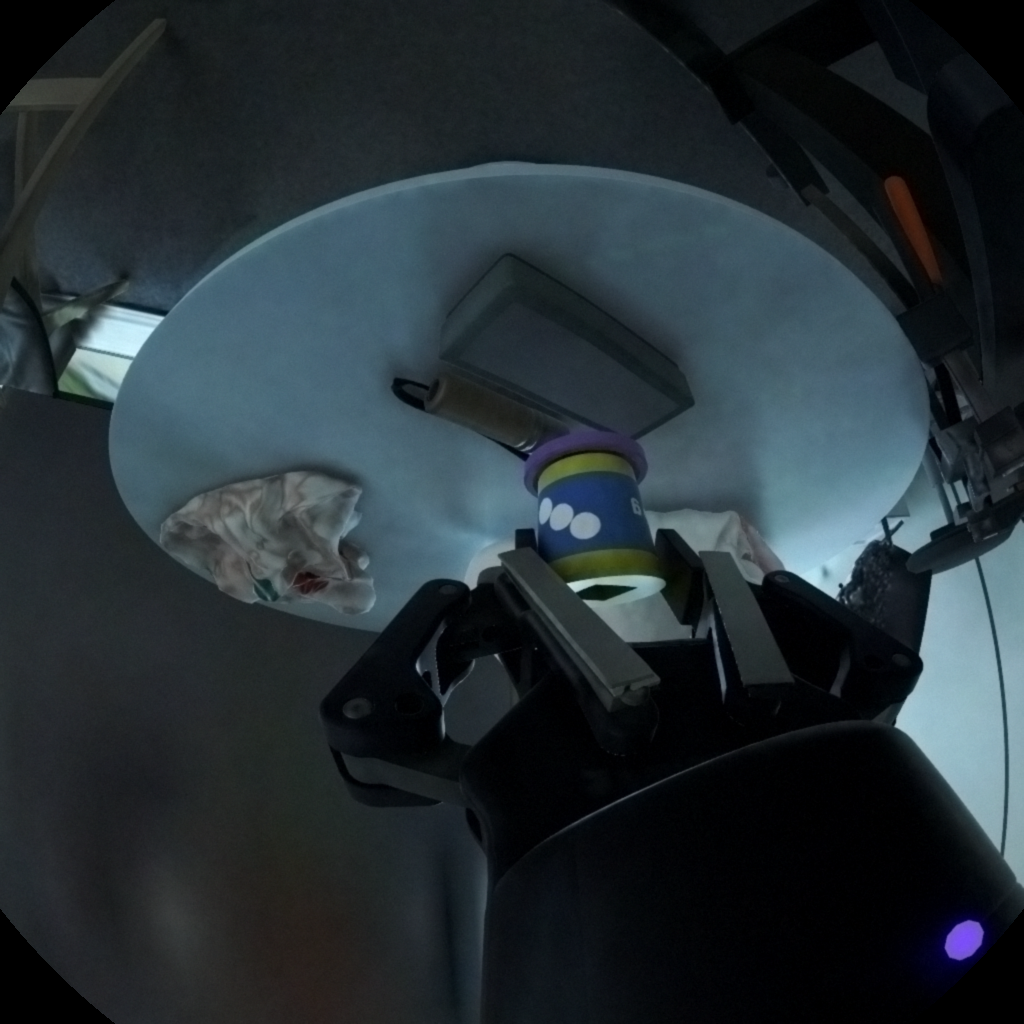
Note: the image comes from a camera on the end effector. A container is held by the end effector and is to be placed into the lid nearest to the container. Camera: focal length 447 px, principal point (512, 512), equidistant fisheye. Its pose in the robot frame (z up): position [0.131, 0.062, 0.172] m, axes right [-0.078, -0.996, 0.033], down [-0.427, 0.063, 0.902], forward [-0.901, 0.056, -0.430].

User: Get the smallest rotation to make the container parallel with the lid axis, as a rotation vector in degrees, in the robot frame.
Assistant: [-1, 1, 0]
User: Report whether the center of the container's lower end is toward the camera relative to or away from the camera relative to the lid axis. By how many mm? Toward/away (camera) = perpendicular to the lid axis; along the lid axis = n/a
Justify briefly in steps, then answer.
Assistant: Leading end at (585, 477), lid at (586, 479)
Gap along the axis ≈ 2.2 mm
Pushed straight in, it lands at (584, 472)
Its miss has a component of 6.9 px toward the camera
Scale that way ≈ 1.22 px/mm
Offset = 6.9 / 1.22 = 5.7 mm
Final answer: toward, 5.7 mm
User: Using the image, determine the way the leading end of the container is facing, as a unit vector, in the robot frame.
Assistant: [0.02, 0.01, -1.00]
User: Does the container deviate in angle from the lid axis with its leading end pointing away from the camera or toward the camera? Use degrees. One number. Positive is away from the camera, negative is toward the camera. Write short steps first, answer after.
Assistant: If it were straight, the container would be seen about 61° from end-on
It's seen about 62° from end-on
Its rear end leans 62 - 61 = 1° away from the camera, so its leading end points toward the camera
Final answer: -1
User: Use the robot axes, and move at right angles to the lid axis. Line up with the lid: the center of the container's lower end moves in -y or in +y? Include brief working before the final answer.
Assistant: Move right ≈ 0.2 mm, along [0.13, -0.99, 0.00]
Move away from the camera ≈ 5.7 mm, along [-0.99, -0.13, 0.00]
y: 0.2 × -0.99 + 5.7 × -0.13 = -0.9 mm
Final answer: -y
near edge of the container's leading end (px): (582, 452)
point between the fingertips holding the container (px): (593, 549)
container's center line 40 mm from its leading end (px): (597, 574)
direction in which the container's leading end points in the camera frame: [-0.05, -0.91, 0.41]
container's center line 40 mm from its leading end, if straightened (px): (596, 574)
